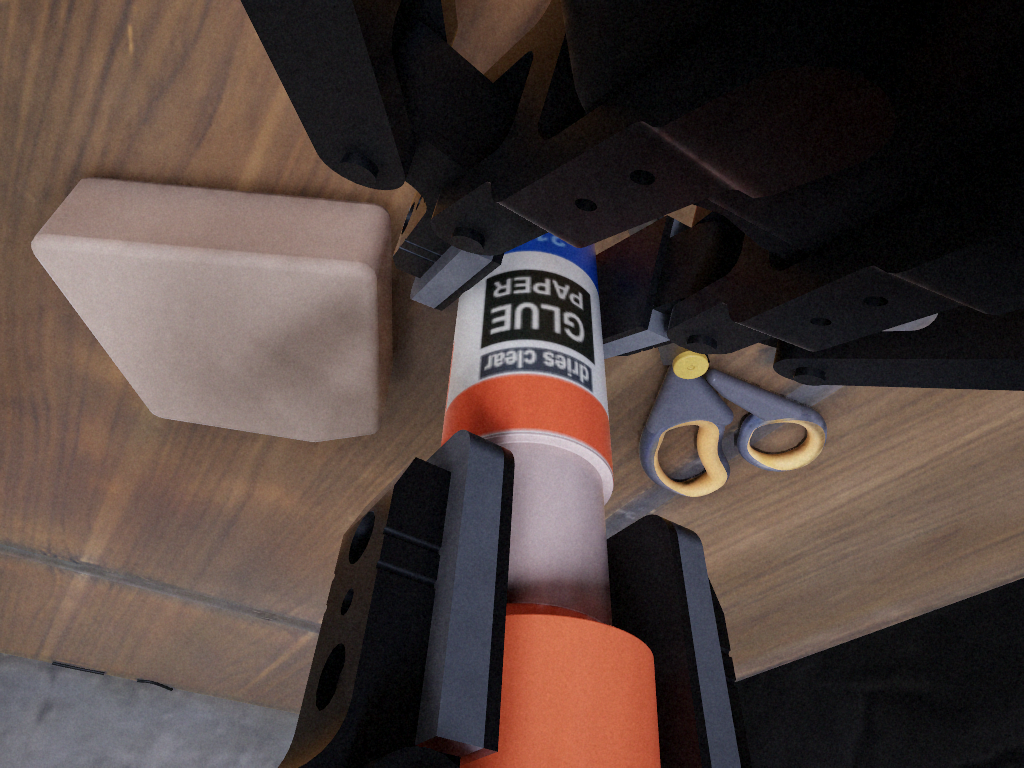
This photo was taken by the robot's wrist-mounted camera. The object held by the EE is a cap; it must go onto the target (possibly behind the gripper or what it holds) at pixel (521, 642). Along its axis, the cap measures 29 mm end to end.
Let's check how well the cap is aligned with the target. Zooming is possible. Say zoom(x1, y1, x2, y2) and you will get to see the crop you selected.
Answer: zoom(340, 388, 720, 768)
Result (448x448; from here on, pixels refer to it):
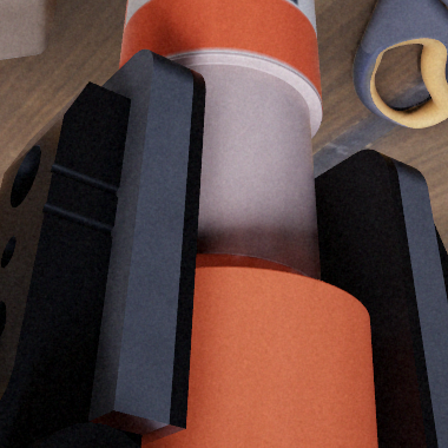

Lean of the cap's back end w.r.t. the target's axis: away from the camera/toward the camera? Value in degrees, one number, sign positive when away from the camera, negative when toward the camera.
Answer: 1

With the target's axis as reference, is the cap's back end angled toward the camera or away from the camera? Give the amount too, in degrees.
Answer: Away, 1°

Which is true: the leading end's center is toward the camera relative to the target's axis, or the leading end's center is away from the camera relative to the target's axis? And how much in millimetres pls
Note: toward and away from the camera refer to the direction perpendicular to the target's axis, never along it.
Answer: Toward, 2.3 mm

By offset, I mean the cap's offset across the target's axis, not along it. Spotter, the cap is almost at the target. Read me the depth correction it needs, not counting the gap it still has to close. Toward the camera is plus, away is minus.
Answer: -2.3 mm

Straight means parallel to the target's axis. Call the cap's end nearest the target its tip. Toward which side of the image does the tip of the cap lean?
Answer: Right

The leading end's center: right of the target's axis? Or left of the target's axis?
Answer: Right

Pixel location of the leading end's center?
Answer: [241, 317]

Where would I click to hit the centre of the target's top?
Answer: [214, 299]

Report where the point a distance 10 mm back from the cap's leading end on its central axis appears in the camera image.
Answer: [237, 420]

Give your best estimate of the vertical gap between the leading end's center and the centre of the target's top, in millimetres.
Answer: 2.8 mm

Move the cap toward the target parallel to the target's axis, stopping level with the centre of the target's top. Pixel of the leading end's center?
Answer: [241, 292]

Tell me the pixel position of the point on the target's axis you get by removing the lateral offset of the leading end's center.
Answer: [213, 324]
